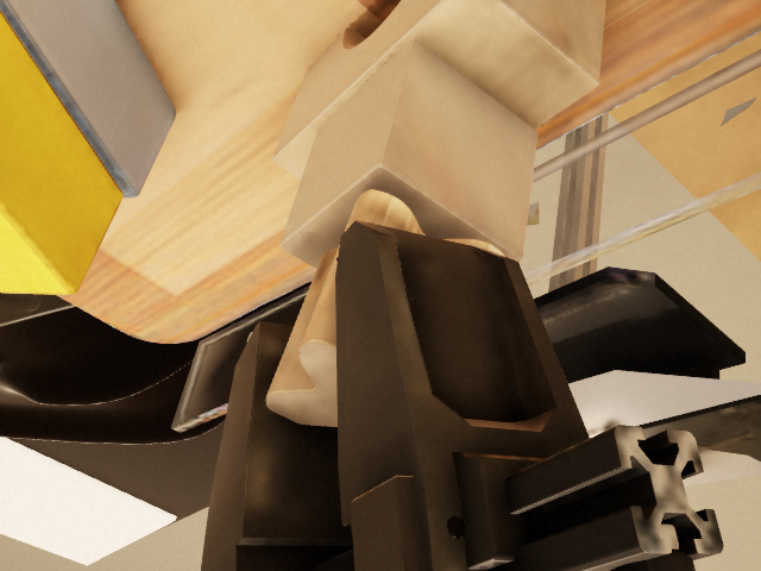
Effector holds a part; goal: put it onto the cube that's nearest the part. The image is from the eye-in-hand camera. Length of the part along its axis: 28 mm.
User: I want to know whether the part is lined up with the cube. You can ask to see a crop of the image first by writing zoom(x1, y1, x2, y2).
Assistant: zoom(200, 90, 630, 520)
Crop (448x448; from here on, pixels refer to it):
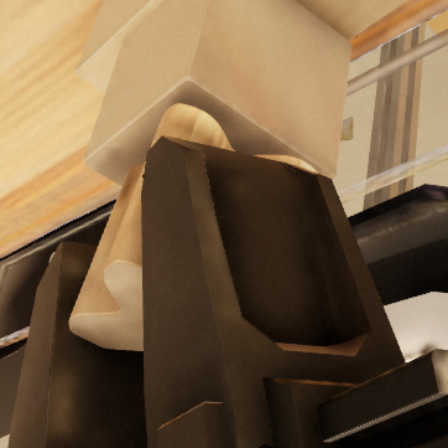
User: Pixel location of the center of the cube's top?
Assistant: (204, 171)
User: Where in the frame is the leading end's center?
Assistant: (218, 177)
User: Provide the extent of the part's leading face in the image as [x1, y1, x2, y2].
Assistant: [119, 95, 327, 247]
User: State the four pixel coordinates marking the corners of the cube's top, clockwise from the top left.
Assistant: (78, 164), (186, 76), (340, 179), (218, 246)
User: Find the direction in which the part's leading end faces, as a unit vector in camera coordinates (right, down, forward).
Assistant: [0.25, -0.76, 0.60]
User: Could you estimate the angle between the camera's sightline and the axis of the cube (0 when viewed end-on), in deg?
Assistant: 53 deg
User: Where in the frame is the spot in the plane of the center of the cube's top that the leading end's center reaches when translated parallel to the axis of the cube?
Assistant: (222, 158)
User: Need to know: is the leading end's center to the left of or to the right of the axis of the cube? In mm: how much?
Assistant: right, 2.3 mm
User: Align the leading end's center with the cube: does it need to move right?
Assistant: no
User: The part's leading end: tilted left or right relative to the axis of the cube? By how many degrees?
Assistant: right, 4 deg
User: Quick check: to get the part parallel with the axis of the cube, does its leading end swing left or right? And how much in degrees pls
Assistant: left, 4 deg
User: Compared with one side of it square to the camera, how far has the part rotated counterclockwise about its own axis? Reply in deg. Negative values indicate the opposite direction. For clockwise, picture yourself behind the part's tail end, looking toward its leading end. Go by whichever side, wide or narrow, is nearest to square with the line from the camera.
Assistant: -13
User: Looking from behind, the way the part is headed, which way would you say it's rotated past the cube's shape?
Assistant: Counterclockwise.
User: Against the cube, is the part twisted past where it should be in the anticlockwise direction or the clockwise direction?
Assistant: anticlockwise
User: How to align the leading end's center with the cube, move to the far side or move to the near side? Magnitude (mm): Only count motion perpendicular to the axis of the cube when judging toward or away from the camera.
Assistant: far side, 4.4 mm
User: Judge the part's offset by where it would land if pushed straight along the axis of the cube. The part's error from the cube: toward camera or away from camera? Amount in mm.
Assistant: Toward camera, 4.4 mm.
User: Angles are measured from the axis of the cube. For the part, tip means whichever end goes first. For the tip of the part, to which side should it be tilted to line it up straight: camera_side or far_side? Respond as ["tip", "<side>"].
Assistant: ["tip", "camera_side"]
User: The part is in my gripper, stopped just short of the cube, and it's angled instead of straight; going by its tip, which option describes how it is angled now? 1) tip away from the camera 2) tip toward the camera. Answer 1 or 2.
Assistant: 1
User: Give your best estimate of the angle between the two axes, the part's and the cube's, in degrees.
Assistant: 4 deg
